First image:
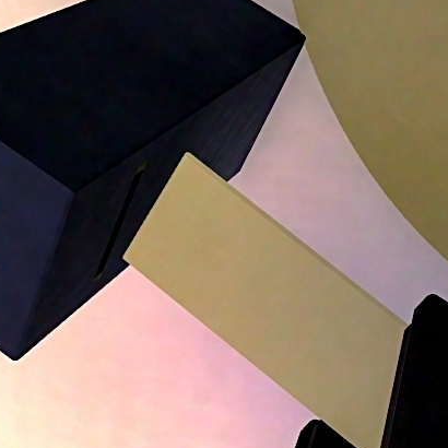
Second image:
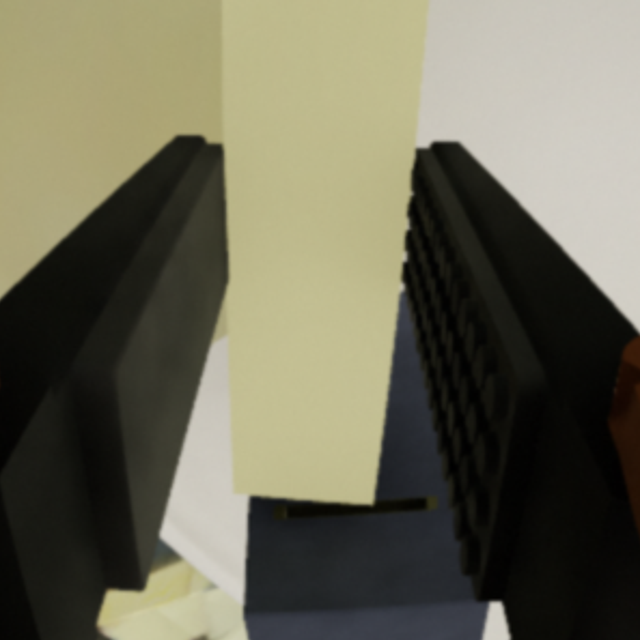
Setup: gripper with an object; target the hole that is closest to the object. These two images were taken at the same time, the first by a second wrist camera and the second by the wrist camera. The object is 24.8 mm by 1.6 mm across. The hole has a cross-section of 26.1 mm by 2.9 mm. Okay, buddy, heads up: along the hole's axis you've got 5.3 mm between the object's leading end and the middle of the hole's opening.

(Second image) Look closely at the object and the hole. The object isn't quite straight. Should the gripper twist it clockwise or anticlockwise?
anticlockwise
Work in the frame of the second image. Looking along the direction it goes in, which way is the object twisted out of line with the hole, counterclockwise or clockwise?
It's twisted 6° clockwise out of line.
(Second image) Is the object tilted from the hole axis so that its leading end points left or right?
left
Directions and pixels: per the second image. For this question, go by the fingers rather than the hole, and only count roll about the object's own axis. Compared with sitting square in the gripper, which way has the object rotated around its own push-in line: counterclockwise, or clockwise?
It has rotated clockwise, by 3 degrees.
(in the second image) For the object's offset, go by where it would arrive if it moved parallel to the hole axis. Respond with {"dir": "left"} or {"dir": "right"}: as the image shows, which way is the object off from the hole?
{"dir": "left"}
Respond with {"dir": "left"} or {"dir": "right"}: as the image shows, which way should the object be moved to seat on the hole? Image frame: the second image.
{"dir": "right"}
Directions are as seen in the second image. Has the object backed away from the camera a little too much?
No
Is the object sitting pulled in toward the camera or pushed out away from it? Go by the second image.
Pulled in toward the camera, 1.3 mm.
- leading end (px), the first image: x=153, y=207
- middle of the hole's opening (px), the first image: x=117, y=226
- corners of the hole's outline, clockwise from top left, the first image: x=135, y=174, x=144, y=168, x=102, y=271, x=94, y=278
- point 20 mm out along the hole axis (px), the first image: x=206, y=287
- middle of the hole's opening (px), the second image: x=356, y=508
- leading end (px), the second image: x=303, y=497
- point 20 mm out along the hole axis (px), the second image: x=354, y=430
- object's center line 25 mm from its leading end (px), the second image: x=308, y=392
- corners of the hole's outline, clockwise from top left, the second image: x=285, y=506, x=426, y=497, x=428, y=509, x=284, y=518
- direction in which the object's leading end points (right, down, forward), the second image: [-0.03, 0.84, 0.54]
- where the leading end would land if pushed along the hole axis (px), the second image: x=305, y=516
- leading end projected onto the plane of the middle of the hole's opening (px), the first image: x=129, y=190
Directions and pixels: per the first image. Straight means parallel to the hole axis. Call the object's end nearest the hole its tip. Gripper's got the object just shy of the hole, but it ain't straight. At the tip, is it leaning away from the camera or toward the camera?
Toward
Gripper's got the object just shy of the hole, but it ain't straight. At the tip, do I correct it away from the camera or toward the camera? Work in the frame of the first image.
Away
